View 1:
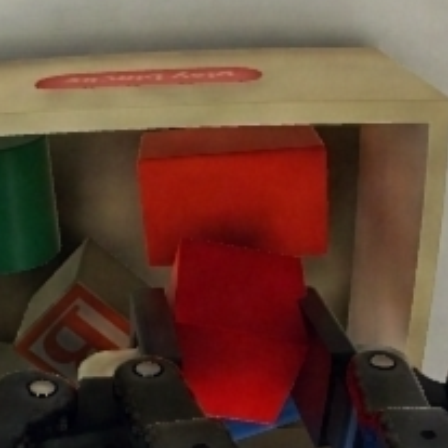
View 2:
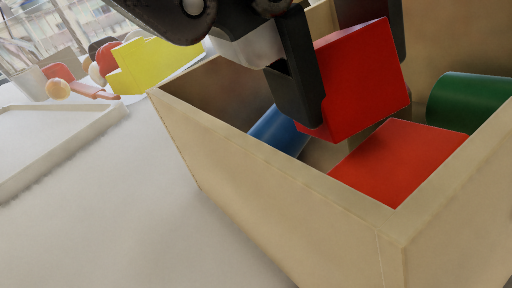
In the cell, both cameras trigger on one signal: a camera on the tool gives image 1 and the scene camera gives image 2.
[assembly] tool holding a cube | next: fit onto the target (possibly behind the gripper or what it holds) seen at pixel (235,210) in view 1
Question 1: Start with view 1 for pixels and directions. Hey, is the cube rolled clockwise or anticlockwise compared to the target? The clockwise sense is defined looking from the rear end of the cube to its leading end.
clockwise

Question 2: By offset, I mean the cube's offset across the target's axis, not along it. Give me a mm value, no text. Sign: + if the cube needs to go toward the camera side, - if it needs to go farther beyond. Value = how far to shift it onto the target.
16.5

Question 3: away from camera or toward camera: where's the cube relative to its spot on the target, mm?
away from camera, 16.5 mm

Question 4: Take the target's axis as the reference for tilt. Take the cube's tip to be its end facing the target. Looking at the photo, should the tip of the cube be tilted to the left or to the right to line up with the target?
To the left.

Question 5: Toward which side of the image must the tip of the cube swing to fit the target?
Left

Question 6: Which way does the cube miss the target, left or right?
left

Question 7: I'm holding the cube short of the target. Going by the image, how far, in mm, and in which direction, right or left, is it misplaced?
4.7 mm, left

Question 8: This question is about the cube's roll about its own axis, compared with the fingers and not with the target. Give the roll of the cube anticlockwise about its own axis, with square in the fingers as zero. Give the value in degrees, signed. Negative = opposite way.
-6

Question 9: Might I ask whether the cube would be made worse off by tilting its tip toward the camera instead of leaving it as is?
Yes

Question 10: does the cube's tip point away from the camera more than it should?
no
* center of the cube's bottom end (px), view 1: (228, 289)
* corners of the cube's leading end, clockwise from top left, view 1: (180, 234), (302, 256), (270, 338), (159, 320)
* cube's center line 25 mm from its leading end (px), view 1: (228, 365)
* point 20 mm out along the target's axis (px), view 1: (241, 243)
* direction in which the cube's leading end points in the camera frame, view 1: [0.13, -0.61, 0.78]
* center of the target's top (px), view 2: (388, 160)
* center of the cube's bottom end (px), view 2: (348, 119)
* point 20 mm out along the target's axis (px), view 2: (383, 108)
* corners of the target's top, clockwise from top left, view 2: (308, 186), (389, 115), (472, 133), (388, 228)
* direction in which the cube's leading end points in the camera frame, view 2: [0.39, 0.87, 0.29]
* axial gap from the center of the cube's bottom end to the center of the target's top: 10.1 mm
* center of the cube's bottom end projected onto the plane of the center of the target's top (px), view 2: (352, 141)
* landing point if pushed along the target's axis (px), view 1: (226, 271)
